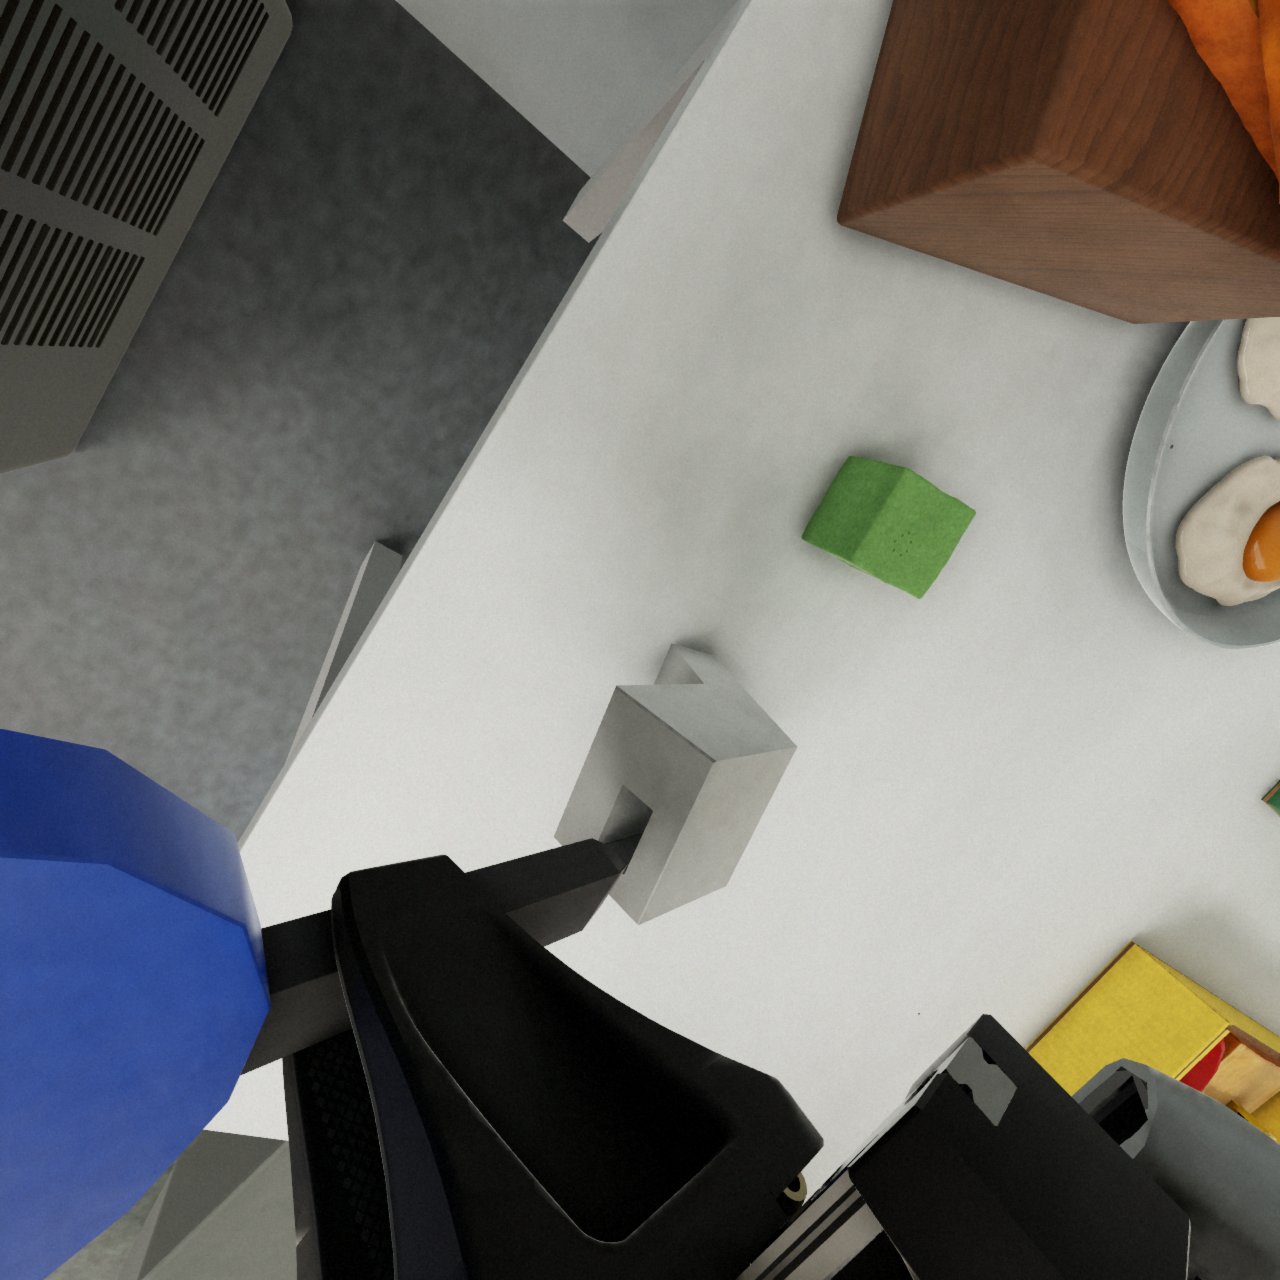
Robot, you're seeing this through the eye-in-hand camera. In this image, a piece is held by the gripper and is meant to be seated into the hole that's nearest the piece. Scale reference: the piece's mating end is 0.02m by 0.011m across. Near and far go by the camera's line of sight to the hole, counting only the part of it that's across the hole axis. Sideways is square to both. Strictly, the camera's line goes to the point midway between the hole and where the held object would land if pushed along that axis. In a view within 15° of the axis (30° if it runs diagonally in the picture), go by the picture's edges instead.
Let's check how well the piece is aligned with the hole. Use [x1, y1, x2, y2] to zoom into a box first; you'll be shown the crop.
[450, 750, 750, 1050]
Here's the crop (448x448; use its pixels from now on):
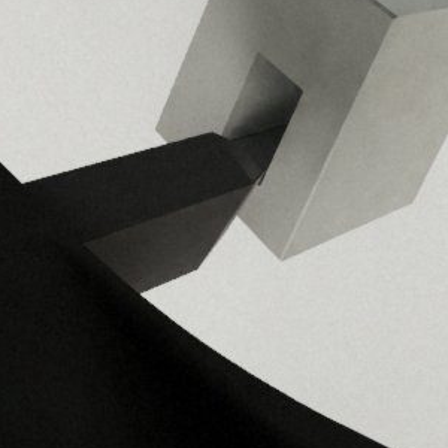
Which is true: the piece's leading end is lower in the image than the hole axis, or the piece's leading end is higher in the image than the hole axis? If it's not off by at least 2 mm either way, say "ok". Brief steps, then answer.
Leading end at (237, 189), hole at (258, 118)
Gap along the axis ≈ 14.0 mm
Pushed straight in, it lands at (291, 170)
Its miss has a component of 59.0 px down in the image
Scale that way ≈ 5.83 px/mm
Offset = 59.0 / 5.83 = 10.1 mm
Answer: lower
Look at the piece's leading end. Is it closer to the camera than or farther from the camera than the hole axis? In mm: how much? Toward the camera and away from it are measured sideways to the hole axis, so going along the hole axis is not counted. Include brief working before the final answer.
Leading end at (237, 189), hole at (258, 118)
Gap along the axis ≈ 14.0 mm
Pushed straight in, it lands at (291, 170)
Its miss has a component of 17.4 px closer to the camera
Scale that way ≈ 4.16 px/mm
Offset = 17.4 / 4.16 = 4.2 mm
Answer: closer, 4.2 mm
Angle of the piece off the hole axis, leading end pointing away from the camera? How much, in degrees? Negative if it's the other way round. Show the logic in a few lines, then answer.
If it were straight, the piece would be seen about 45° from end-on
It's seen about 44° from end-on
Its tail end leans 45 - 44 = 1° closer to the camera, so its leading end points farther from the camera
Answer: 1
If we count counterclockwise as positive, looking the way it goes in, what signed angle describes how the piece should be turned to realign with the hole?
8°
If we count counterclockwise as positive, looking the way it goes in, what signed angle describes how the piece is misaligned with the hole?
-8°
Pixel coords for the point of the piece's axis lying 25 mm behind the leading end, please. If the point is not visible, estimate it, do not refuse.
(123, 228)
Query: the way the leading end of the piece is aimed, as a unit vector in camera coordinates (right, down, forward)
[0.63, 0.04, 0.78]
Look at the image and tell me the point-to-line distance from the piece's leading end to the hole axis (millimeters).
11.0 mm
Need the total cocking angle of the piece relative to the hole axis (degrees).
1°
